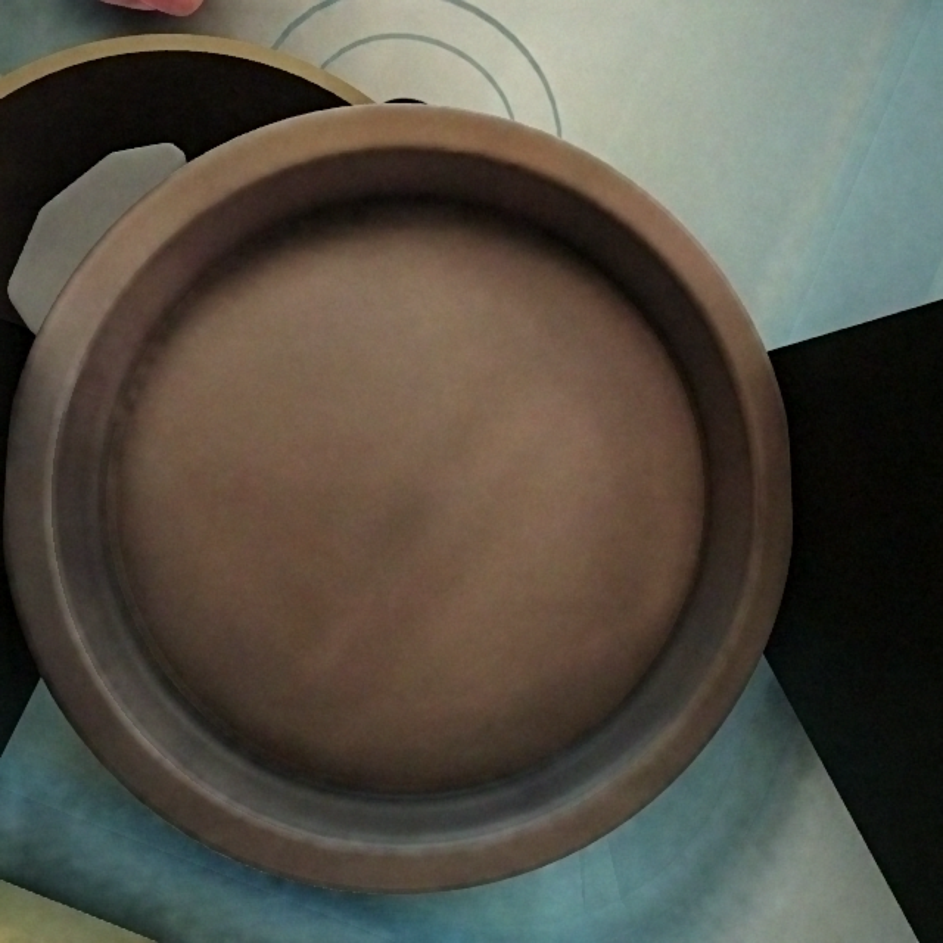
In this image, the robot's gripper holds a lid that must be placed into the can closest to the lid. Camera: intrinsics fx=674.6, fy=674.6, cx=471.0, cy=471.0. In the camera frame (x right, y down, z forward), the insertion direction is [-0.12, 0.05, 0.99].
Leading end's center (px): [422, 494]
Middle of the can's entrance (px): [190, 337]
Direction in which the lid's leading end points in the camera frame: [-0.14, 0.01, 0.99]
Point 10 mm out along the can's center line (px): [155, 308]
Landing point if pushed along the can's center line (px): [420, 495]
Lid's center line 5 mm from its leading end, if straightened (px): [425, 494]
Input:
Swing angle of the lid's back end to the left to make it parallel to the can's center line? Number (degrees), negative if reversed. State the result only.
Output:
1
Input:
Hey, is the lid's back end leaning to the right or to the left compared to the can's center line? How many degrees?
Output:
1° right
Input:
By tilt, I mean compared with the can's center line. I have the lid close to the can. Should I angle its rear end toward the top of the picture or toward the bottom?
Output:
Top
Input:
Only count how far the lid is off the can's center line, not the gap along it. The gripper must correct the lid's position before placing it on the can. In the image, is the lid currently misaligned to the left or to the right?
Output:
To the right
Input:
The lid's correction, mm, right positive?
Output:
-23 mm
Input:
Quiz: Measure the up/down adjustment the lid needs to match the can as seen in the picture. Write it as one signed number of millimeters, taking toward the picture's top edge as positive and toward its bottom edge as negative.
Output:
+16 mm
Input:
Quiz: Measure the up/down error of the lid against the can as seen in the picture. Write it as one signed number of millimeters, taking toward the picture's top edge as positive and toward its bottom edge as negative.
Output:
-16 mm
